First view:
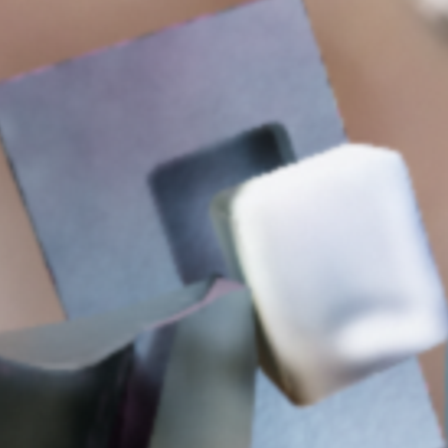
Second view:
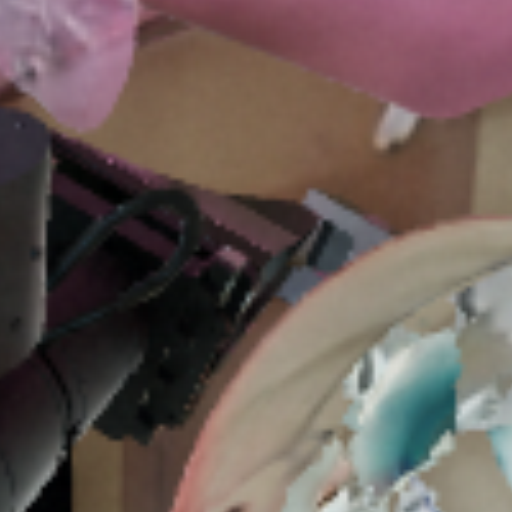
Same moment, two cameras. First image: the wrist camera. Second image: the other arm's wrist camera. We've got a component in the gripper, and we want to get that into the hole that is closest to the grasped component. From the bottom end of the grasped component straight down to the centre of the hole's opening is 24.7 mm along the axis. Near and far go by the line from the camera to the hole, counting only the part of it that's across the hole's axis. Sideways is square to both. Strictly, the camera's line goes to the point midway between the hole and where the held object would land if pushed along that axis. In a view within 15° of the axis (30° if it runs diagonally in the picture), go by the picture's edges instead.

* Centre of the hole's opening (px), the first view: [240, 224]
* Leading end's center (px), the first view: [312, 259]
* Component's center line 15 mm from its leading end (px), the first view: [348, 278]
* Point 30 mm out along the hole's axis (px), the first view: [294, 251]
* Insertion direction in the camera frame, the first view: [-0.25, -0.08, 0.96]
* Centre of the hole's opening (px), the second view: [328, 251]
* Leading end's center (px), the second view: [296, 237]
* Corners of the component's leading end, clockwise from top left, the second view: [292, 203], [325, 224], [301, 270], [268, 249]
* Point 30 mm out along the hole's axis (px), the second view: [280, 238]
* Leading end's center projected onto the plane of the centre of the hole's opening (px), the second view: [335, 247]
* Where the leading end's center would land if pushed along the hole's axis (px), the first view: [265, 236]
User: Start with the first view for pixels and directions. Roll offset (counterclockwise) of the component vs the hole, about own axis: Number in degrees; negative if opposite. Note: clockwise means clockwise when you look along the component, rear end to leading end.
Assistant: -0.8
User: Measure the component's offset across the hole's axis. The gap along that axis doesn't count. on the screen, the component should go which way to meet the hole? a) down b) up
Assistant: b
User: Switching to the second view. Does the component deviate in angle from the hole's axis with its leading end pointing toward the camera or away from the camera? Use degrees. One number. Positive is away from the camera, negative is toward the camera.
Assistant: -0.1
